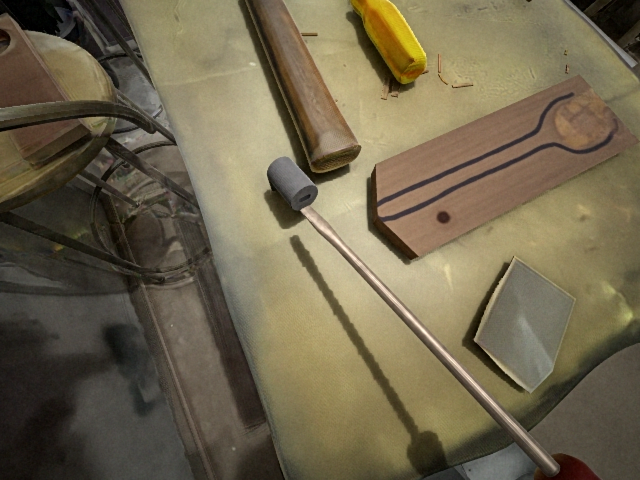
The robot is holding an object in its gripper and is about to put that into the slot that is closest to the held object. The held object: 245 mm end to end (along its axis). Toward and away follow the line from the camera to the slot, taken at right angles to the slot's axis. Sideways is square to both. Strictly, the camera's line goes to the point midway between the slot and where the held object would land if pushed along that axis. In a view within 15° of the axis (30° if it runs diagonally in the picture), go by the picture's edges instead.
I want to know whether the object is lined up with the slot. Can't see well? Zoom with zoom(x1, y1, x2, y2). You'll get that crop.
zoom(240, 140, 340, 240)
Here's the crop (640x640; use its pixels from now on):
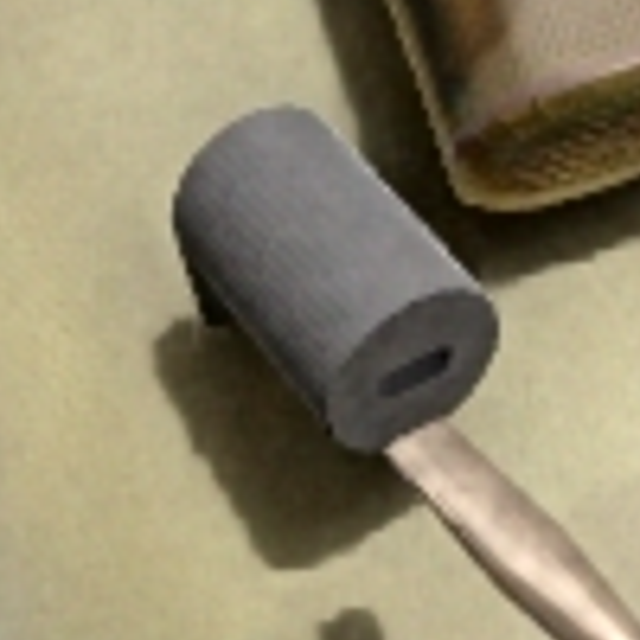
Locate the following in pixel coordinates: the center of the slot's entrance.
(415, 373)
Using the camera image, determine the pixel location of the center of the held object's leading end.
(415, 436)
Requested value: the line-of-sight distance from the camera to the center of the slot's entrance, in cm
16.8 cm
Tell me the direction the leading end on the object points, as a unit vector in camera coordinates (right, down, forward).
[-0.60, -0.67, 0.44]
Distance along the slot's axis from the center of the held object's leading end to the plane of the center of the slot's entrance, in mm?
9.7 mm
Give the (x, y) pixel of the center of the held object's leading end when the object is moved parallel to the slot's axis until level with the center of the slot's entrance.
(360, 371)
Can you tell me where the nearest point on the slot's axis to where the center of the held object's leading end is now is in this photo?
(469, 436)
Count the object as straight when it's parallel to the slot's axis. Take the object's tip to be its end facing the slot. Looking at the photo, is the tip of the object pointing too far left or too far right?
It's pointing too far left.
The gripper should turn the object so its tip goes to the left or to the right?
So the tip goes to the right.
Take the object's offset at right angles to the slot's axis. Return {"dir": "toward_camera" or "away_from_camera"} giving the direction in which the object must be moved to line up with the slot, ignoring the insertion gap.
{"dir": "away_from_camera"}
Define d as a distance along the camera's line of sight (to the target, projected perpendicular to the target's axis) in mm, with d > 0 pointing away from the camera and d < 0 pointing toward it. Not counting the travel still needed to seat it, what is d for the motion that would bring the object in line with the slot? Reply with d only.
6.4
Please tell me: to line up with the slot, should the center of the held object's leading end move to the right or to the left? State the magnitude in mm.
Right, 4.0 mm
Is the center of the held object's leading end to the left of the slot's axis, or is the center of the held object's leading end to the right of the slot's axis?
Left
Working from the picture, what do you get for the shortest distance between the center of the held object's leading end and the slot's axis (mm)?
7.5 mm
